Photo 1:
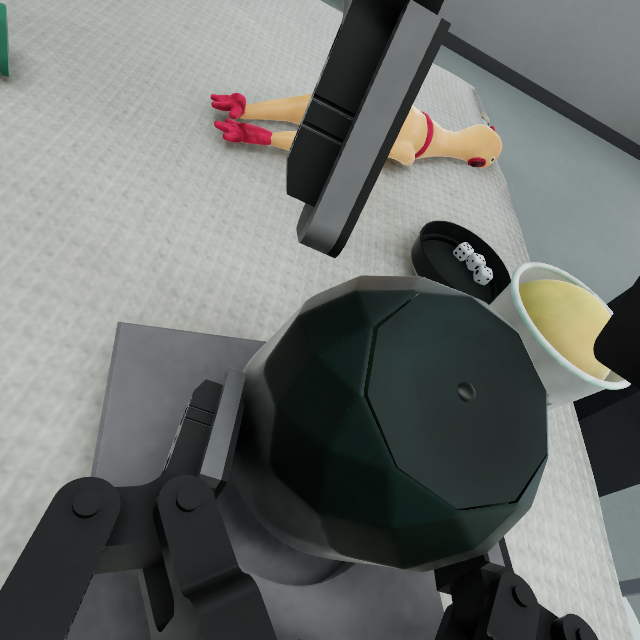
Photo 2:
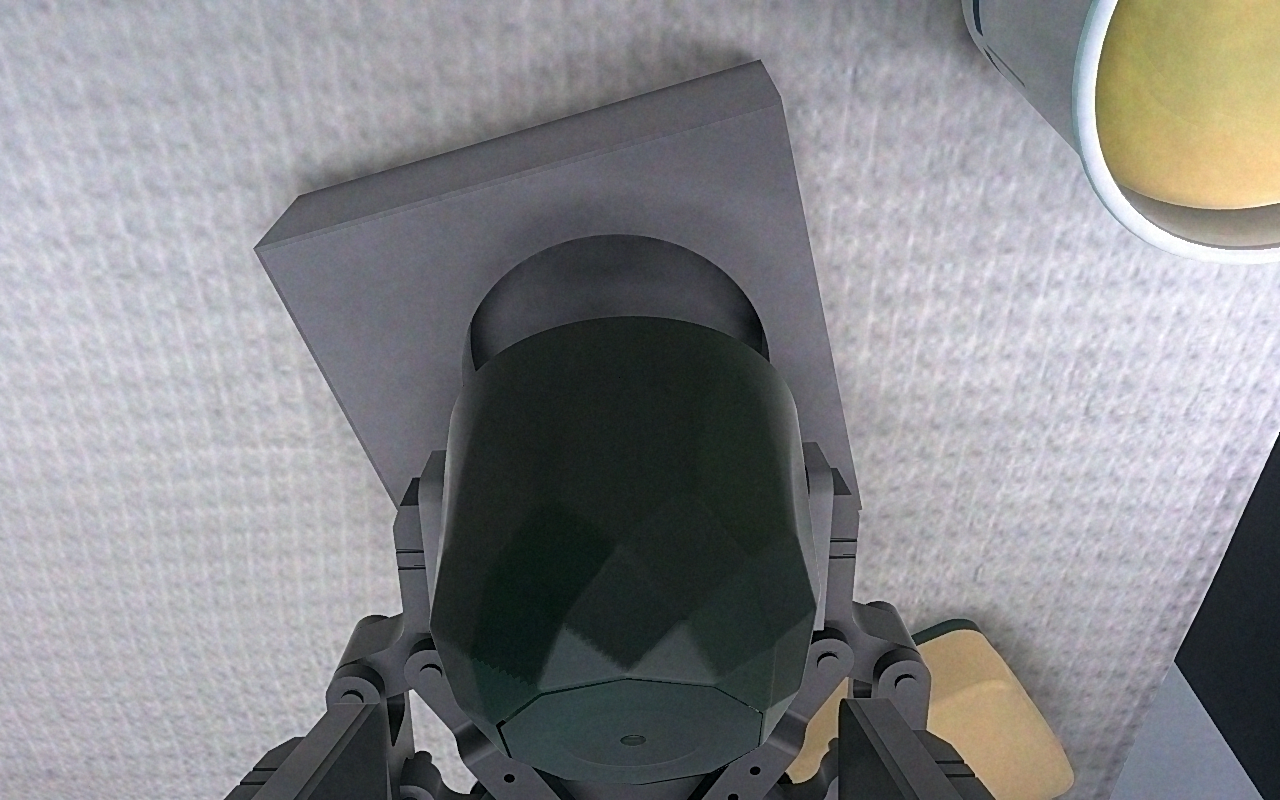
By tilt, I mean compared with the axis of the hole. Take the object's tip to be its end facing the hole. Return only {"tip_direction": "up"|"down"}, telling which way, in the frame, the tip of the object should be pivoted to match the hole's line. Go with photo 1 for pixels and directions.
{"tip_direction": "down"}
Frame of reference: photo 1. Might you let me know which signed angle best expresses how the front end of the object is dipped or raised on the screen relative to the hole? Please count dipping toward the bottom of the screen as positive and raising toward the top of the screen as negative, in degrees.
-16°
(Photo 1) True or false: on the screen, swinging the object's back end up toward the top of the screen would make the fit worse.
False
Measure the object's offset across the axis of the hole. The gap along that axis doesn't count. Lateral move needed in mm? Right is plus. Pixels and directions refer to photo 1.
-2.6 mm
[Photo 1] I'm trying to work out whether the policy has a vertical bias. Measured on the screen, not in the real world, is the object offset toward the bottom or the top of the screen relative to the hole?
Top
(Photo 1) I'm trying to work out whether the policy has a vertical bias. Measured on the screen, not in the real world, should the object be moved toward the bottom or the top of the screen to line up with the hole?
Bottom
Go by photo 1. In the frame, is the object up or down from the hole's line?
It's up from the line in the frame.
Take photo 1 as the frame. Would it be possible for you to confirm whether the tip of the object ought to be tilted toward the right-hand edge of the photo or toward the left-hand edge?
It ought to be tilted toward the left-hand edge.
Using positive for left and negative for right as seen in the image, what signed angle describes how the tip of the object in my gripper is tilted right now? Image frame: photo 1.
-2°
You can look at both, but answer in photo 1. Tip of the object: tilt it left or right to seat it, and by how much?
Left by 2°
